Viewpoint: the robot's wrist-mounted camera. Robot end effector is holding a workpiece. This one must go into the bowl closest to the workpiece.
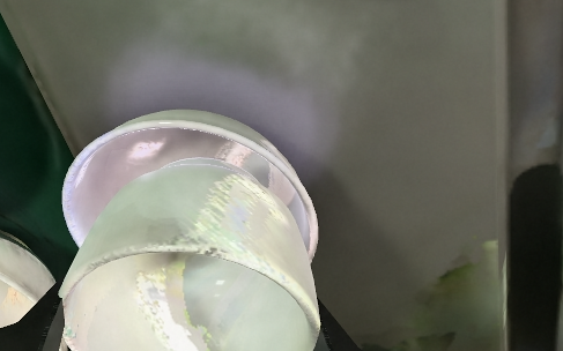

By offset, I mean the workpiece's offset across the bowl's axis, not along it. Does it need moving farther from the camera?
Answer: Yes.

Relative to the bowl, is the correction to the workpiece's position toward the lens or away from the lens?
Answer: Away from the lens

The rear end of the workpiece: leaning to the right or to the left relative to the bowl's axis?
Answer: right
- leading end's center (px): (205, 206)
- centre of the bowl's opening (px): (187, 229)
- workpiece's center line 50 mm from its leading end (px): (186, 336)
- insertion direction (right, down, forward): [0.16, -0.65, 0.74]
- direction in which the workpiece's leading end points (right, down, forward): [0.09, -0.68, 0.73]
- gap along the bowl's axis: 4.0 mm
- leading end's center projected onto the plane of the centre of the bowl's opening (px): (207, 198)
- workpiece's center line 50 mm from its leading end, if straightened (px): (173, 332)
